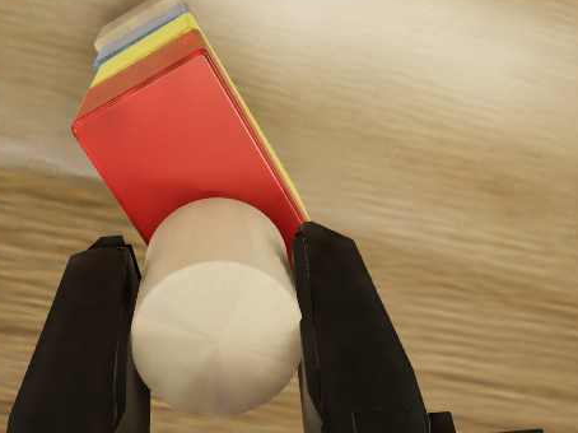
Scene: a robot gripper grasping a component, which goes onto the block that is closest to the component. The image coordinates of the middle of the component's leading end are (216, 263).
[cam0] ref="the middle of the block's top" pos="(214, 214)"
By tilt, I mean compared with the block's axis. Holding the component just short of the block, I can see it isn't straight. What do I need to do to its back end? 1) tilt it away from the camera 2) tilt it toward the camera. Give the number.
1
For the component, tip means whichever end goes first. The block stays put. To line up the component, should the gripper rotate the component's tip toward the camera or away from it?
Rotate the tip 2° toward the camera.
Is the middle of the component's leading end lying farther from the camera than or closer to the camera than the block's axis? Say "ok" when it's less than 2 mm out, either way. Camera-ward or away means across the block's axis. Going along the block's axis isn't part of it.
farther
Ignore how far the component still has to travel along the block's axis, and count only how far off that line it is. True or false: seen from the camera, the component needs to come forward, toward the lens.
True
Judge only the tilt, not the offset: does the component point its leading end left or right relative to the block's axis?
right
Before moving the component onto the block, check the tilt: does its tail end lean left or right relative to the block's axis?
left
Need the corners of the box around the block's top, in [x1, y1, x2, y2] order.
[65, 46, 347, 362]
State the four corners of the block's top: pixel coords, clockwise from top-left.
(65, 125), (204, 46), (347, 293), (222, 362)
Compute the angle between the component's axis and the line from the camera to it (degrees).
25°
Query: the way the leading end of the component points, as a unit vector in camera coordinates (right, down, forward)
[-0.05, -0.25, 0.97]
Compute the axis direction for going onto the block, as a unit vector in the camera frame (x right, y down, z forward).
[-0.11, -0.27, 0.96]
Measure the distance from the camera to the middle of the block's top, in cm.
14.8 cm
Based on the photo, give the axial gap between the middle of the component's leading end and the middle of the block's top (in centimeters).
0.13 cm
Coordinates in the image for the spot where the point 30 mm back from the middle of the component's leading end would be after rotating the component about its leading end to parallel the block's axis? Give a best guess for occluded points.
(228, 344)
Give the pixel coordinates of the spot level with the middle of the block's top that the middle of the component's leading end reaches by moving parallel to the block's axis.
(216, 260)
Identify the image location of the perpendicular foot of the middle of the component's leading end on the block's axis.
(214, 216)
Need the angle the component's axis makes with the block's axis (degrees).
4°
